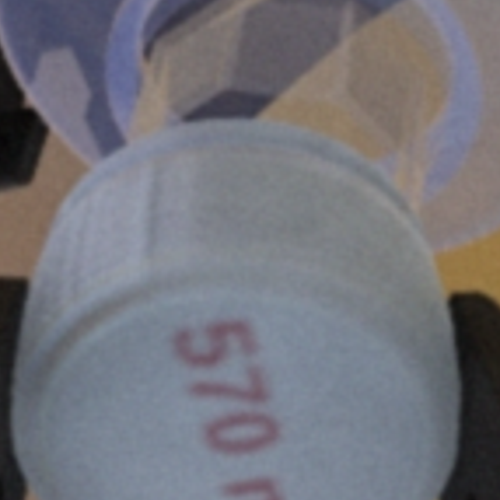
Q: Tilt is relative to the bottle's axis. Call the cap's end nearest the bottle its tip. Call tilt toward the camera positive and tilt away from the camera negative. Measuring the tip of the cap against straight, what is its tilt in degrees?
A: -4°
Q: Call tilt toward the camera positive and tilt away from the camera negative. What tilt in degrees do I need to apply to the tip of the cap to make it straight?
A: +4°
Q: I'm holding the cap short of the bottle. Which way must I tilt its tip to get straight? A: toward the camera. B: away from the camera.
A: A
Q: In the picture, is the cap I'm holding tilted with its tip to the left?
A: Yes
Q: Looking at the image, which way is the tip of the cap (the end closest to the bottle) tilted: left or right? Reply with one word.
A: left
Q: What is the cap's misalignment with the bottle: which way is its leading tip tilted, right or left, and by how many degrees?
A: Left, 6 degrees
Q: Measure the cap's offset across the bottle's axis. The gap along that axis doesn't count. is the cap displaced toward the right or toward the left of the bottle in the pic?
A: toward the left
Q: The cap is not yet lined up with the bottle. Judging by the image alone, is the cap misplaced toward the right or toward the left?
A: Toward the left
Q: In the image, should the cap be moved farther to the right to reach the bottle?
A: Yes
